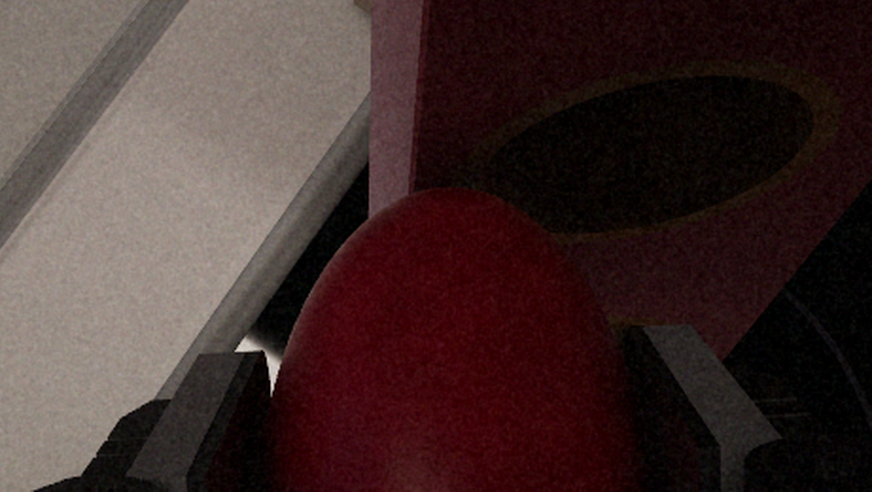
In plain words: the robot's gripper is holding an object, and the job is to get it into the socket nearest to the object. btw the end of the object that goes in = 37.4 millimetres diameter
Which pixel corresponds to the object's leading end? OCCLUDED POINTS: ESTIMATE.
x=449, y=197
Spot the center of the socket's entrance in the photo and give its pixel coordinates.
x=642, y=163
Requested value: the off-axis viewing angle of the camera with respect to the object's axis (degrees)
65°
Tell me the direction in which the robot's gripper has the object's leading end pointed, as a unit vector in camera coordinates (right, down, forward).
[0.02, -0.89, 0.46]
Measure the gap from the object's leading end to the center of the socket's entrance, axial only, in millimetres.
2 mm
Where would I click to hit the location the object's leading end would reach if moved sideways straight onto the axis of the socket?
x=646, y=179
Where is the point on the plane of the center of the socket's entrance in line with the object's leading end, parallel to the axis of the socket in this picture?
x=446, y=180
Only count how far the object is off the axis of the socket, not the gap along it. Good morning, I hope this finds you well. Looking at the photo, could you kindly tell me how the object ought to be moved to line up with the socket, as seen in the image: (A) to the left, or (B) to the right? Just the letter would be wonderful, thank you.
B
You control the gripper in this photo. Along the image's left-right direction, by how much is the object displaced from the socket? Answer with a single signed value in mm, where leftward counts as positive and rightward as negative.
+22 mm
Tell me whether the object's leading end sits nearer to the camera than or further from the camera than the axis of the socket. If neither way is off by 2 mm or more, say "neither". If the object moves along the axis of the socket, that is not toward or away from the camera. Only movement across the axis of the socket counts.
nearer
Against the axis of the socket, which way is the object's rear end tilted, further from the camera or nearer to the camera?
nearer
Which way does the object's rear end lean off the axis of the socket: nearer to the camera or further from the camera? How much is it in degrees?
nearer, 2°
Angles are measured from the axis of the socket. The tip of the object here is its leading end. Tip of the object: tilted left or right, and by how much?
Right by 8°
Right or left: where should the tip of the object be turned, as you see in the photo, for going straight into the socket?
left
